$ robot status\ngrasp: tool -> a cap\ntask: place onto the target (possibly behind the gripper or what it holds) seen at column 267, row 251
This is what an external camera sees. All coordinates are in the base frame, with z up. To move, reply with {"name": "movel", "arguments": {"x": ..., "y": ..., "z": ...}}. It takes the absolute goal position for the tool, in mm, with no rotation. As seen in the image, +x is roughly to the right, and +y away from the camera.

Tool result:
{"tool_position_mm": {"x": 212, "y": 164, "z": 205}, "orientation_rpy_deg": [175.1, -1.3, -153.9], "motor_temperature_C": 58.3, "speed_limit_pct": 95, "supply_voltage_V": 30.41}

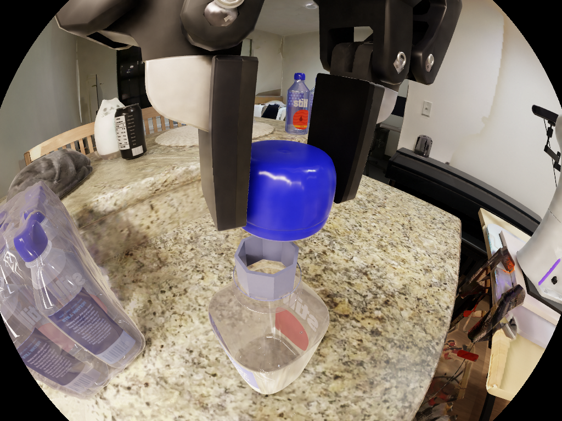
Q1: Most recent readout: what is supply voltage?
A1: 30.41 V
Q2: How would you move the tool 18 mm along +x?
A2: {"name": "movel", "arguments": {"x": 230, "y": 164, "z": 205}}
